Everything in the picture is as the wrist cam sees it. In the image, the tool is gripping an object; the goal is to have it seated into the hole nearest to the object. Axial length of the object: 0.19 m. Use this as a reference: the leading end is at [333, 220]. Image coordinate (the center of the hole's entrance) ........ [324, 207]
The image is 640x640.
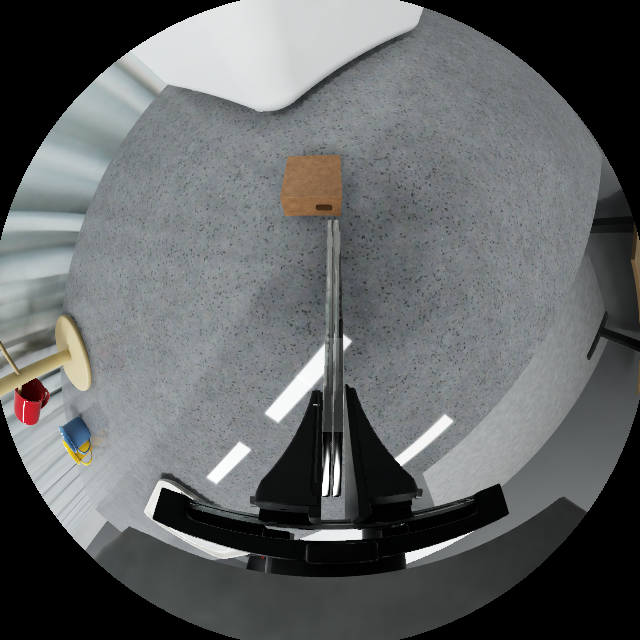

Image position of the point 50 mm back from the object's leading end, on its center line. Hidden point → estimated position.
[334, 293]

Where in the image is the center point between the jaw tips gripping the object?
[333, 397]

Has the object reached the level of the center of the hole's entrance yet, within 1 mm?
no

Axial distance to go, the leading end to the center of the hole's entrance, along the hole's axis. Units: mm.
12.2 mm

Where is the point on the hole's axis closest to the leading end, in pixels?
[323, 220]

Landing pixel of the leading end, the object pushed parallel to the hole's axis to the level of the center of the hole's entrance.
[333, 207]

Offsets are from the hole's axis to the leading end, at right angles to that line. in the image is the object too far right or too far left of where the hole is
too far right

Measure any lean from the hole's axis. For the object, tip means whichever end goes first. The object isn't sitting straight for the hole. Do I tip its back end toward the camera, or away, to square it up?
Toward

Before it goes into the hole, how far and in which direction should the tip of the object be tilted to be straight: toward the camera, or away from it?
9° away from the camera

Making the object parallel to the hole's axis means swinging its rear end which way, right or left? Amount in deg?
left, 1°
